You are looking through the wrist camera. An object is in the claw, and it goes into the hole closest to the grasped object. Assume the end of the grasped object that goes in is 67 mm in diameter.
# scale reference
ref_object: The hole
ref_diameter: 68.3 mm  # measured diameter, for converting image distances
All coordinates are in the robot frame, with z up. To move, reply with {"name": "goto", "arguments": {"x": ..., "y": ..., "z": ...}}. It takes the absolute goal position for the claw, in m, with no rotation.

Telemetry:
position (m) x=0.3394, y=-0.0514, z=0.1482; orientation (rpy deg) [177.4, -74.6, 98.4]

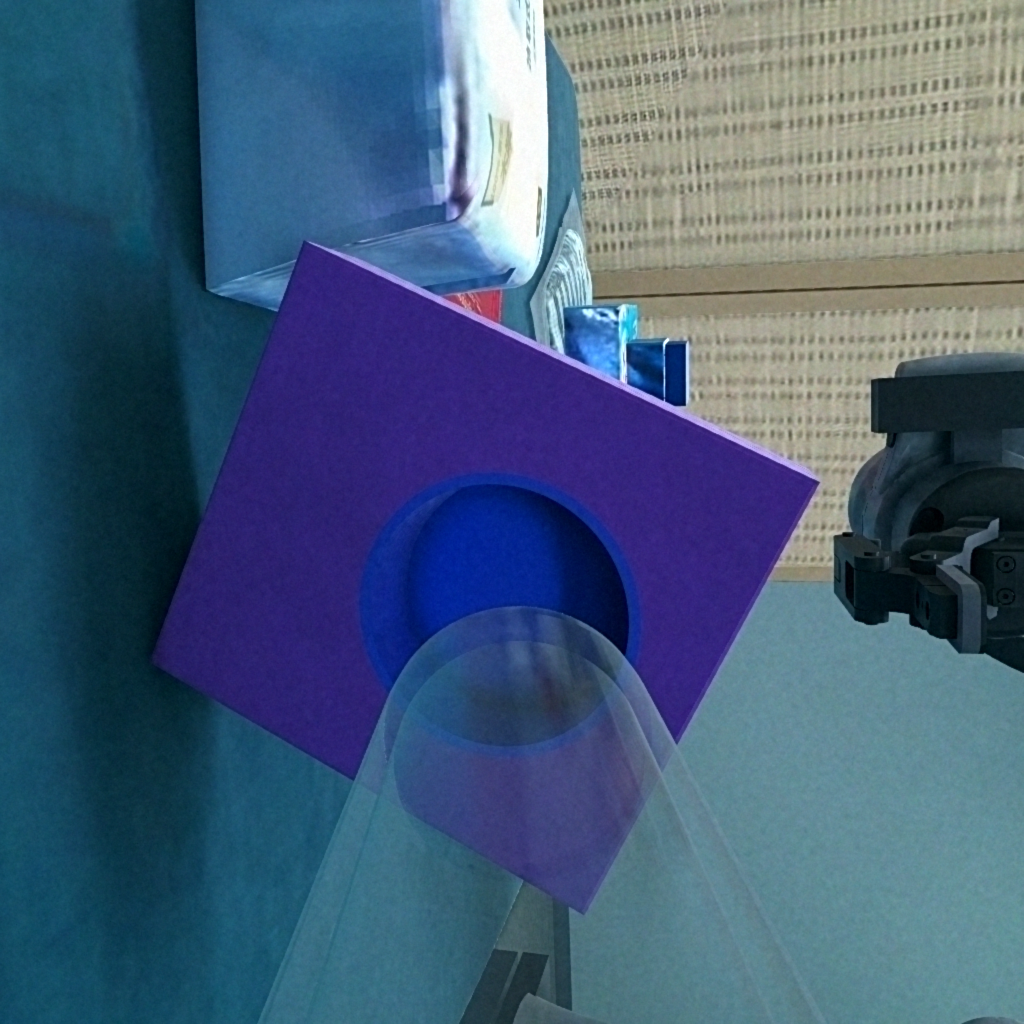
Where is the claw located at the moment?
x=0.3394, y=-0.0514, z=0.1482
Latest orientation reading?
[177.4, -74.6, 98.4]
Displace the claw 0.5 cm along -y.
{"name": "goto", "arguments": {"x": 0.3394, "y": -0.0564, "z": 0.1482}}
